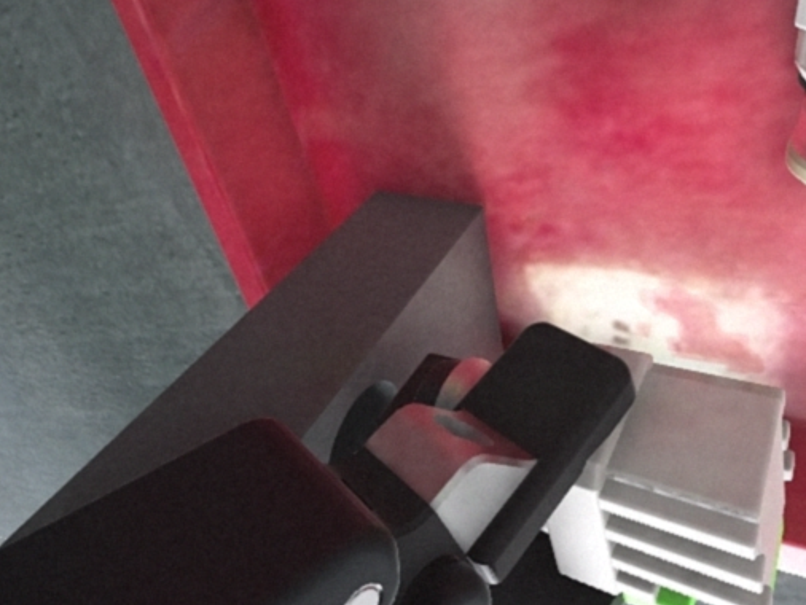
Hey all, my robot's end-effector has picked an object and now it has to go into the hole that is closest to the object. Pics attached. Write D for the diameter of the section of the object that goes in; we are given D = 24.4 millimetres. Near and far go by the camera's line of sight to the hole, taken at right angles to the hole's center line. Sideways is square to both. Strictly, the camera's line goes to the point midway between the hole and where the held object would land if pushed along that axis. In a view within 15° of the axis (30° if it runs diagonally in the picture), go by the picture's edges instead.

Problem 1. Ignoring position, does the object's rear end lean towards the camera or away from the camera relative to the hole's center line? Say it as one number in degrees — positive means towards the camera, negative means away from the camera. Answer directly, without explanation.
7
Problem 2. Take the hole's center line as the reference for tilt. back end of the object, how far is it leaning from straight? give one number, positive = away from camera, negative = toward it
-7°
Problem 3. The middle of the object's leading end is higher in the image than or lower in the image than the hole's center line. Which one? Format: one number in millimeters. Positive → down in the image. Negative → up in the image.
-11
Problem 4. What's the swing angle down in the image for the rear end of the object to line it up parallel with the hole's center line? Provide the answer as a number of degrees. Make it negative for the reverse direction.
1
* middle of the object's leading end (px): [408, 402]
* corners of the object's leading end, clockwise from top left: [428, 349], [440, 386], [386, 460], [371, 421]
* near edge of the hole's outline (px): [335, 438]
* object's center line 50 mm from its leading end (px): [639, 470]
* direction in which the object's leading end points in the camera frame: [-0.84, -0.04, 0.54]
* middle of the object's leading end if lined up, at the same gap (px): [396, 457]
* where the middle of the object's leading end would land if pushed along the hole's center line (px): [379, 393]
